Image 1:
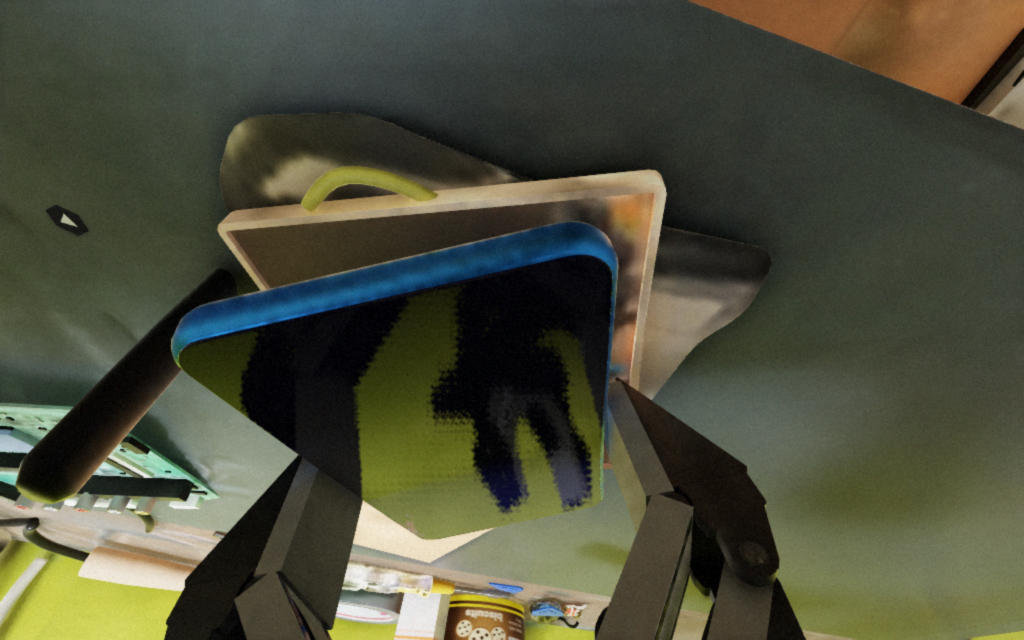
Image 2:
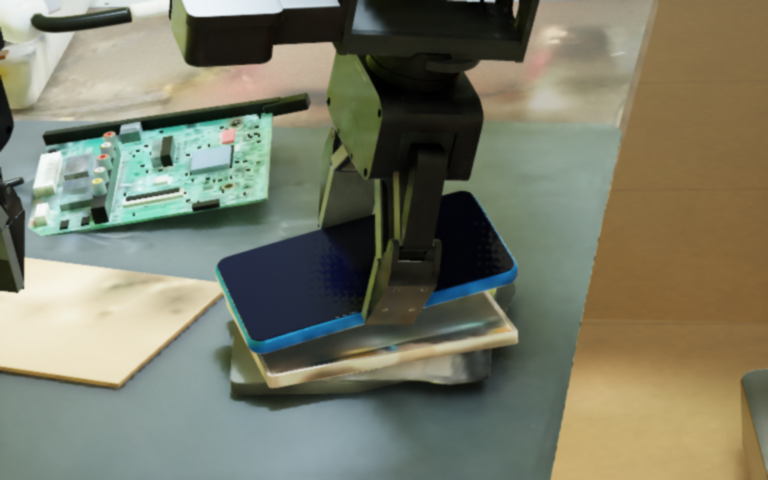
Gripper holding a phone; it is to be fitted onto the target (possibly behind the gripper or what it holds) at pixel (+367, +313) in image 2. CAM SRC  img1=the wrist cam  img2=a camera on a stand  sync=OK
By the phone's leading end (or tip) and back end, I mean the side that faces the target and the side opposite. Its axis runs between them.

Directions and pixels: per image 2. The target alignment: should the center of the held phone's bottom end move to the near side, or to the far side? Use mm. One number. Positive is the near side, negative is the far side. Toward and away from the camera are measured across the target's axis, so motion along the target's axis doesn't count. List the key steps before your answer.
Image 2: leading end at [365, 276], target at [367, 313]
Image 1: leading end at [471, 433], target at [477, 375]
Let g be the gap along the axis, d the offset away from image 2's camera, and s the offset to the right in image 2
s ≈ 0.5 mm
In image 2 it looks 19.6 mm out along the axis: 0.9 g + 0.43 d = 19.6
In image 1 it looks 1.4 mm across the axis (right is positive): -1.0 d - 0.09 s = 1.4
Solving: g = 22.5 mm, d = -1.4 mm
Answer: -1.4

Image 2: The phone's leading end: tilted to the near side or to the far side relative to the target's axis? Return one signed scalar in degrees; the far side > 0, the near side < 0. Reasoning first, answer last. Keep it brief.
If it were straight, the phone would be seen about 65° from end-on
It's seen about 52° from end-on
Its back end leans 65 - 52 = 13° to the near side, so its leading end points to the far side
Answer: +13

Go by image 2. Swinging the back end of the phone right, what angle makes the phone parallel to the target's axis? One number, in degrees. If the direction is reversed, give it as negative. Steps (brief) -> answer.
Leading end at [365, 276]
10 mm back along its center line: [363, 261]
If it were straight, that would be at [364, 259]
The difference has a component of 1.1 px left
At about 1.92 px/mm, that's 1.1 / 1.92 = 0.6 mm
Its back end leans asin(0.6 / 10) = 3° that way, so its leading end points right
Answer: +3
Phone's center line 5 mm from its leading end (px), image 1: [473, 449]
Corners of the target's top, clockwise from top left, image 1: [225, 227], [654, 188], [628, 464], [394, 461]
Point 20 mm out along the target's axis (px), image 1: [468, 427]
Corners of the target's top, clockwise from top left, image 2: [229, 295], [455, 255], [514, 332], [271, 378]
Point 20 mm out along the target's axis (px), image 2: [364, 279]
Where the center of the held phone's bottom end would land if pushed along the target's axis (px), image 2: [368, 315]
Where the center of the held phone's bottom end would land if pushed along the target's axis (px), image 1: [481, 374]

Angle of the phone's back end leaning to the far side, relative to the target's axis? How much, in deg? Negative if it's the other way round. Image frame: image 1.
+2

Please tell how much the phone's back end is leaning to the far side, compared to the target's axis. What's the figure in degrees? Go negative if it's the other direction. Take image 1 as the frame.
+2
